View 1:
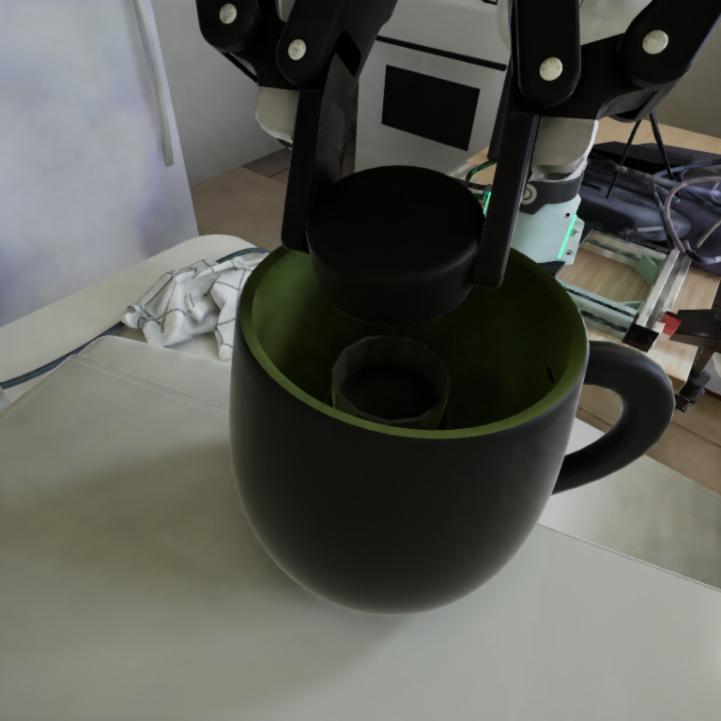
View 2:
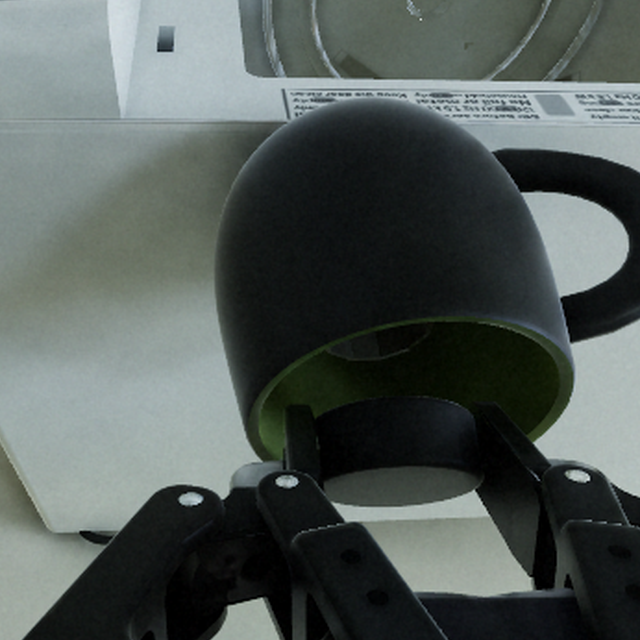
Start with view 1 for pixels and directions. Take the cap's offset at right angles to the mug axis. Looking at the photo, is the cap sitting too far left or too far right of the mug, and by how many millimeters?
Too far left, 5 mm

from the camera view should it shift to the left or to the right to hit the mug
to the right

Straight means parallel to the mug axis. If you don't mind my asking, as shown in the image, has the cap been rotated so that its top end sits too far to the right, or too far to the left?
Its top end sits 5.3° too far to the left.

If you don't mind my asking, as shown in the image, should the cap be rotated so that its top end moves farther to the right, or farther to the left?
Its top end should move 5.3° farther to the right.

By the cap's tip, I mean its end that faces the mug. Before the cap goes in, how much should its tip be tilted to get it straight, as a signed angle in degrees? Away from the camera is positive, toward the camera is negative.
-10.9°

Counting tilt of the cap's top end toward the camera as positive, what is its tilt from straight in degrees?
10.9°

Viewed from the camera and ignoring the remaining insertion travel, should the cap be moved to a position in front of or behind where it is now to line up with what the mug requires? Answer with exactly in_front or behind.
in_front

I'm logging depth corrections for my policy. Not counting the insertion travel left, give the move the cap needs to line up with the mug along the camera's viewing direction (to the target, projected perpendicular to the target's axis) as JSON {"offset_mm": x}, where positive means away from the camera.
{"offset_mm": -8}
